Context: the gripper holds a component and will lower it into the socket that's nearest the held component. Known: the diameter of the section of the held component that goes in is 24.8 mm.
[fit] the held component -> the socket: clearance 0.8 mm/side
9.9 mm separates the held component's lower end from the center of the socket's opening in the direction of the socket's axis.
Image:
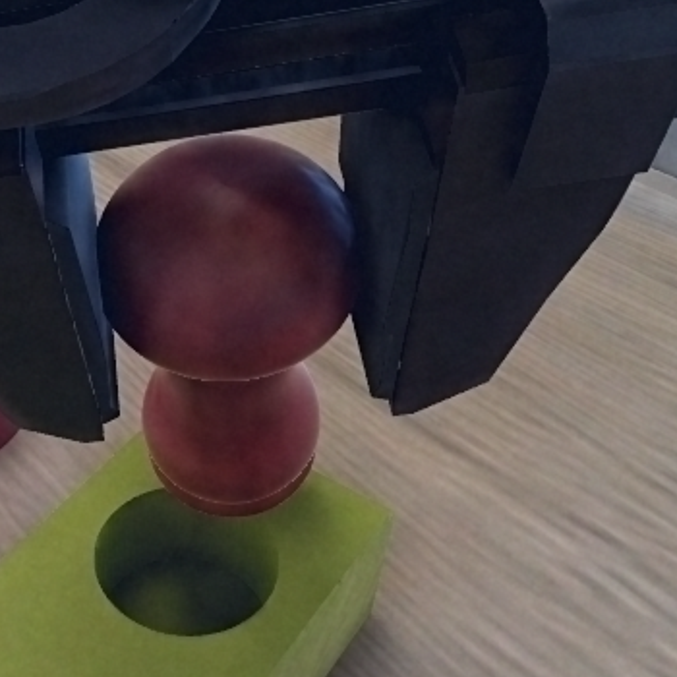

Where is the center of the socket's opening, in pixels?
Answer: x=185, y=555
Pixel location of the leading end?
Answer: x=230, y=440
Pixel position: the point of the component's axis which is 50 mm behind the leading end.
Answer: x=224, y=235
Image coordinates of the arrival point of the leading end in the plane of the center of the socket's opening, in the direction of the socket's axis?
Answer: x=227, y=485
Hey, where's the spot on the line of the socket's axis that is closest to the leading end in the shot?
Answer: x=186, y=510
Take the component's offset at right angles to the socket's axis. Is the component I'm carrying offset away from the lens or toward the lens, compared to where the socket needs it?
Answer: It's offset away from the lens.
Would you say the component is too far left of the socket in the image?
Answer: No
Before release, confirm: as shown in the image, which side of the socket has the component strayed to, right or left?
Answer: Right
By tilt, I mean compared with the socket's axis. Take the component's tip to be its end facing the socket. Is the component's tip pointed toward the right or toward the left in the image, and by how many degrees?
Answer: Toward the right, 3°
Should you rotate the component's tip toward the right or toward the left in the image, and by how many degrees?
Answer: Toward the left, 3°
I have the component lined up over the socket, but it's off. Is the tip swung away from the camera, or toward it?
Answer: Away from the camera.
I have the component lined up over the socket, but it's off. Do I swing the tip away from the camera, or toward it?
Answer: Toward the camera.
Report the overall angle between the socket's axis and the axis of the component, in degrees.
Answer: 20°
